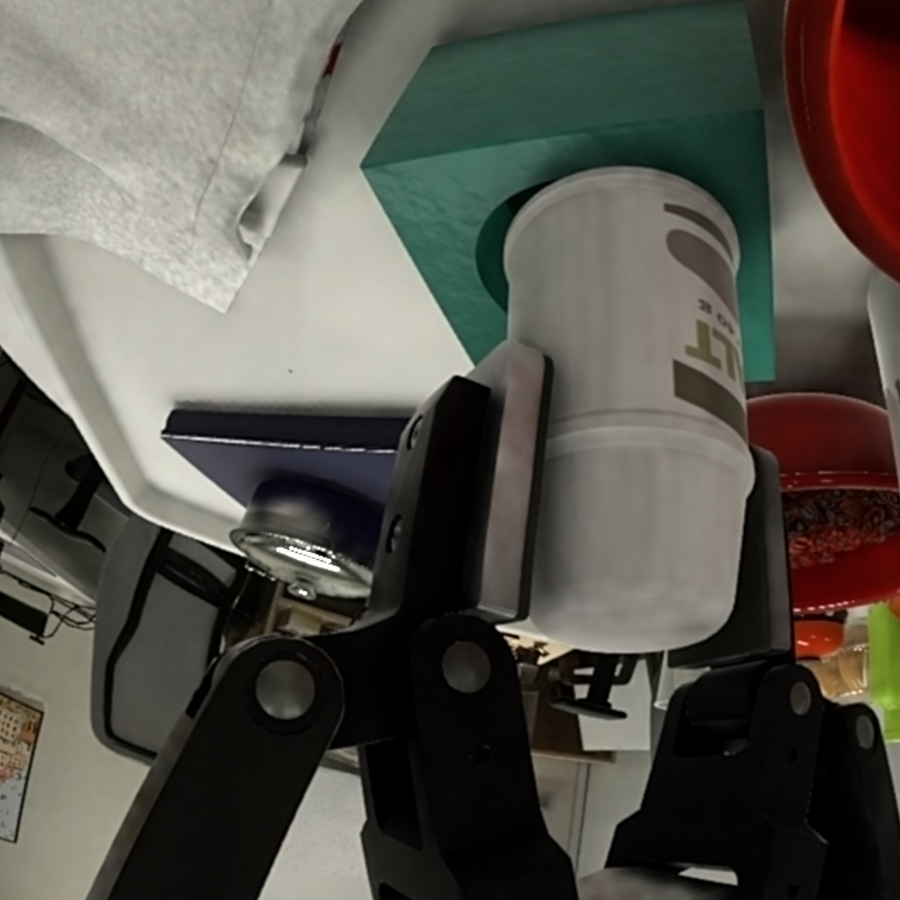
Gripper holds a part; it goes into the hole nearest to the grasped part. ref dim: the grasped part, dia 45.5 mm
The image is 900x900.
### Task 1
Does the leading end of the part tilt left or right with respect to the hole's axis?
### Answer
Left
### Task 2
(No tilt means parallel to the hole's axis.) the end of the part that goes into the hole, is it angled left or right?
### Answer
left
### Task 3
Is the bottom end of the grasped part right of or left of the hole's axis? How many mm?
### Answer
5.0 mm right
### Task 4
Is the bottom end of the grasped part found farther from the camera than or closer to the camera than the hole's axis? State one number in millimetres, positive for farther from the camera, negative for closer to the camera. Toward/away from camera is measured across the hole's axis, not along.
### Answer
-9.9
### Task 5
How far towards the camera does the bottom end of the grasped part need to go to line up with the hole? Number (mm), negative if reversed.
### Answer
-9.9
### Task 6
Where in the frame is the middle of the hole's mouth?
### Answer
(594, 273)
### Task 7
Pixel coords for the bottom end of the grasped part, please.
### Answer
(621, 258)
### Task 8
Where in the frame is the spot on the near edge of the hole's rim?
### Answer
(605, 178)
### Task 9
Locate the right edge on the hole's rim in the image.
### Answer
(714, 290)
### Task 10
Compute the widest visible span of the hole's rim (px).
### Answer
243
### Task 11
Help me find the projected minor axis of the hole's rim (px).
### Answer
168
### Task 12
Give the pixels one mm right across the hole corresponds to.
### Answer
4.8
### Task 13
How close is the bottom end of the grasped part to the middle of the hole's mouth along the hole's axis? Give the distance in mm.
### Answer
4.3 mm
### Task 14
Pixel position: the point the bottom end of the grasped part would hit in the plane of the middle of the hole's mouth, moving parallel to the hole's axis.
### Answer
(623, 243)
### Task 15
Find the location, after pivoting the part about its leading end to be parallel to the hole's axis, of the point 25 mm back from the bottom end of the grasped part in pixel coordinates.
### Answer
(609, 361)
